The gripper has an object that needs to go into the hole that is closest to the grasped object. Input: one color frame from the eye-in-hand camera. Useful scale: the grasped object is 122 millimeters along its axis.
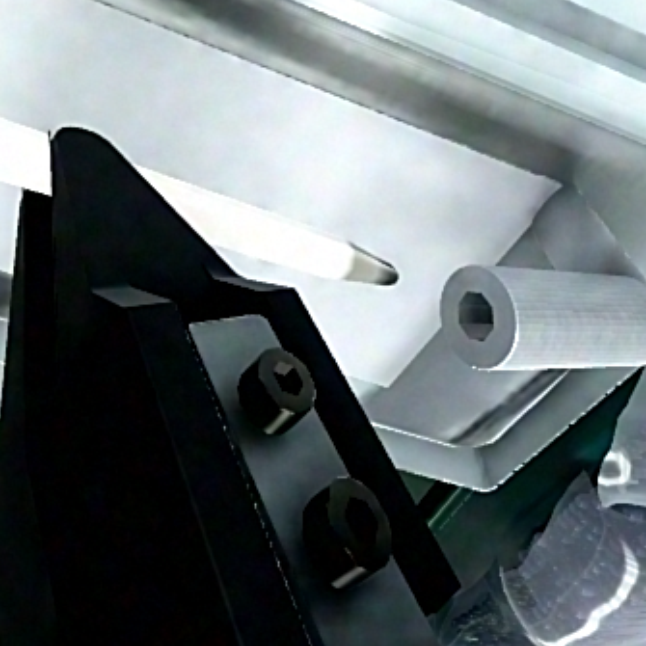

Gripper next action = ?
Swing the object's back end 10° down in the image and 6° farther from the camera, pivoting on its leading end. Shift the object 0.0065 m down in the image. Then slide it straight in.

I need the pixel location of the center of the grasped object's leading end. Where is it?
[393, 277]

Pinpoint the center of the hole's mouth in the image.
[475, 315]

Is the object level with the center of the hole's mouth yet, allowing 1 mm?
No

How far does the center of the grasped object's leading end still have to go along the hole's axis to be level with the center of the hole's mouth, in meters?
0.0200 m

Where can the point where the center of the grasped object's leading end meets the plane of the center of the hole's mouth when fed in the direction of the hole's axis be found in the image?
[471, 281]
